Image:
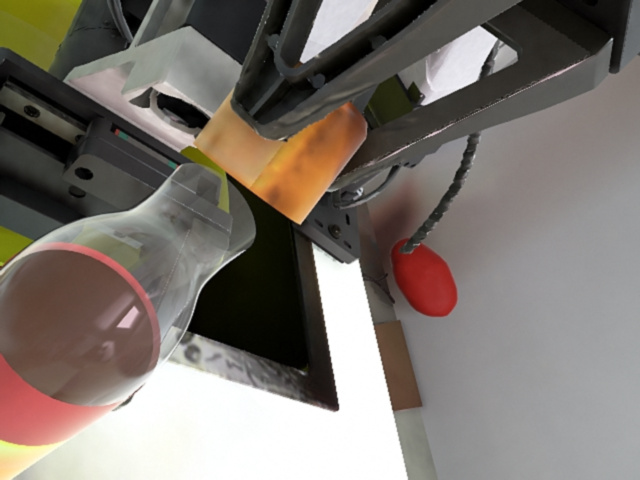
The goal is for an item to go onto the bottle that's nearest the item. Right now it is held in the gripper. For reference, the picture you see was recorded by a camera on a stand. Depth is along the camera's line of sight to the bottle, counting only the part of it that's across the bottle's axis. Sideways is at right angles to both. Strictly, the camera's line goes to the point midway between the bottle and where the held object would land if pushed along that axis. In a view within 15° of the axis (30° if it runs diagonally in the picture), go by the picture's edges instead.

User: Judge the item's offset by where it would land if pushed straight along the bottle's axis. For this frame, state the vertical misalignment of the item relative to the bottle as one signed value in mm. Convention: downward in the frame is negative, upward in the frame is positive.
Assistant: -1.0 mm

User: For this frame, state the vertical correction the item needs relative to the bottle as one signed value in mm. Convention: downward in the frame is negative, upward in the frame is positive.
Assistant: +1.0 mm

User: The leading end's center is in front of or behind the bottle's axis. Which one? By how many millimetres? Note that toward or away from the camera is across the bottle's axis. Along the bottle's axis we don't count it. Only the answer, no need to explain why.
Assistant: Behind, 2.0 mm

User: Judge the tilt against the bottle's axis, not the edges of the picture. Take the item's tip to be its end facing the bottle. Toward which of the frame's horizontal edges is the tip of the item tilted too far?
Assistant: Toward the bottom edge

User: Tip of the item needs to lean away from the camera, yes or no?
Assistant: Yes

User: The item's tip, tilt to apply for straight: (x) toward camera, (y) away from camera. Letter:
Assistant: y
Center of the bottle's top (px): x=215, y=206
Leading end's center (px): x=247, y=184
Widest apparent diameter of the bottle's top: 108 px
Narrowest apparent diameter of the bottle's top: 60 px
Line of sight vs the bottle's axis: 56°
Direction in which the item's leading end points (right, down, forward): [-0.61, 0.79, 0.05]
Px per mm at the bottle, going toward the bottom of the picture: 4.1
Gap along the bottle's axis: 9.9 mm
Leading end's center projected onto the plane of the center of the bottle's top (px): x=221, y=206
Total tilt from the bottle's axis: 30°
